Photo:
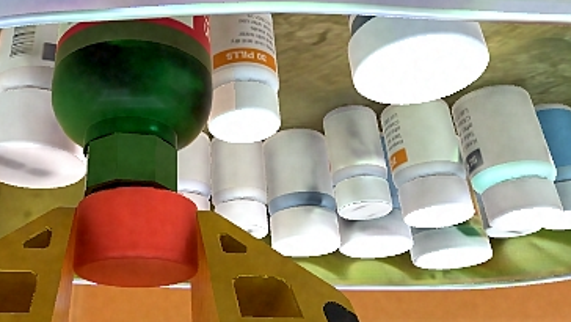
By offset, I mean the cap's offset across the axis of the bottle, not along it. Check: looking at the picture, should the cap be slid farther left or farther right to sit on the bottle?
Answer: Farther left
